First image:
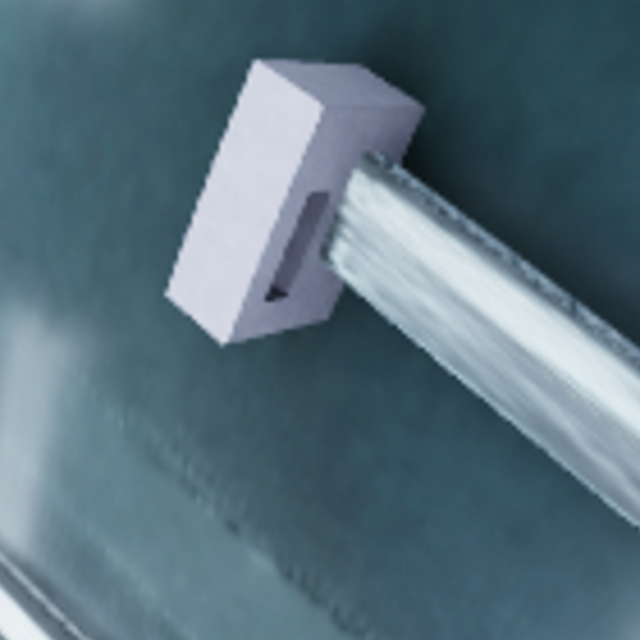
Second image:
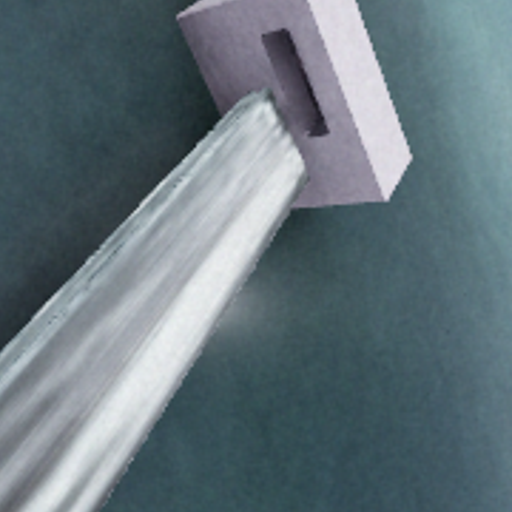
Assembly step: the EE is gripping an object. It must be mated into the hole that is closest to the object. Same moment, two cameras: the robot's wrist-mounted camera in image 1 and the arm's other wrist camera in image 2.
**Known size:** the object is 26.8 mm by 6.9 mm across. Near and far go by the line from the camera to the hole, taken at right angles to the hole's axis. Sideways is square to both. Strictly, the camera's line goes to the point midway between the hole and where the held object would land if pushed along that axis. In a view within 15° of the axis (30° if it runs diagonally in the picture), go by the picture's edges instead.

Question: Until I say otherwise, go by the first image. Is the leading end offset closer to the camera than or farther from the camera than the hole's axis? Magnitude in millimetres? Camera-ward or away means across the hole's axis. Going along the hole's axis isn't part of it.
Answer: Farther, 3 mm
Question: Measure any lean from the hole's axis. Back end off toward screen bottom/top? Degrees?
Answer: Toward screen bottom, 2°
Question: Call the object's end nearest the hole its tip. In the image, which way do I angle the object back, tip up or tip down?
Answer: Tip down
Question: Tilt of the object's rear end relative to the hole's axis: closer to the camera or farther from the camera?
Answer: Closer
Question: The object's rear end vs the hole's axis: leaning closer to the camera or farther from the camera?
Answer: Closer
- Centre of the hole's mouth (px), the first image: (297, 246)
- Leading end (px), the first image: (349, 205)
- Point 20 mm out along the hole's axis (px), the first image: (362, 297)
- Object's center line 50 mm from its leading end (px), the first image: (513, 337)
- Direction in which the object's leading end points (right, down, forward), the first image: [-0.74, -0.60, 0.30]
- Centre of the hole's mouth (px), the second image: (295, 85)
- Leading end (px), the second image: (279, 137)
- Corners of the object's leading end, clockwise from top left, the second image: (246, 91), (270, 85), (311, 180), (287, 184)
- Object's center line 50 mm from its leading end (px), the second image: (181, 263)
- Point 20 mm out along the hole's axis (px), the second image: (256, 126)
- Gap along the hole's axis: 3 mm
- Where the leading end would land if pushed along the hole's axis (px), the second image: (283, 131)
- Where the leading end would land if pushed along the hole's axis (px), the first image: (341, 199)
